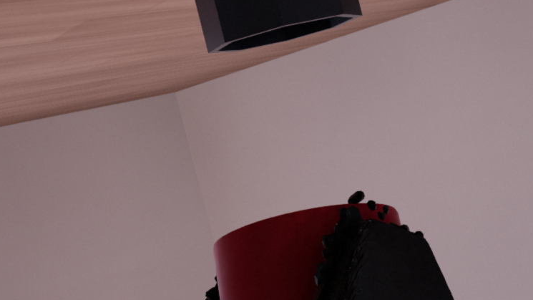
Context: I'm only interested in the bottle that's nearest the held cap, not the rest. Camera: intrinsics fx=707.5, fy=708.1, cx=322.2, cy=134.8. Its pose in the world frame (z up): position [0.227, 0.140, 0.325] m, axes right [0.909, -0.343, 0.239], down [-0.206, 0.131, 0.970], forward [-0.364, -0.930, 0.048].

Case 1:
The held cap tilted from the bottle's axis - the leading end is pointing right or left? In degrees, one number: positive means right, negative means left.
3

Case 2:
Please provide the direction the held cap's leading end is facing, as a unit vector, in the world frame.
[-0.10, -0.35, -0.93]

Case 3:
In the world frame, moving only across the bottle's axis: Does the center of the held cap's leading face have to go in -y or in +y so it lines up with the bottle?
-y

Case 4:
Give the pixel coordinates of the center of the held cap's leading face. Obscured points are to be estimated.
(305, 230)

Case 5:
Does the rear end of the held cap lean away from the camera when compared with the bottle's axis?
no

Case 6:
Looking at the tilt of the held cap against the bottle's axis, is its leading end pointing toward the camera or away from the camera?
away

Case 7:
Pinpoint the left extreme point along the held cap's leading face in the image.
(213, 248)

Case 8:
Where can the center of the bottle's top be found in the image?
(285, 34)

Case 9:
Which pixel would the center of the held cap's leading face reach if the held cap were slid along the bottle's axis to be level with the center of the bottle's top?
(258, 40)
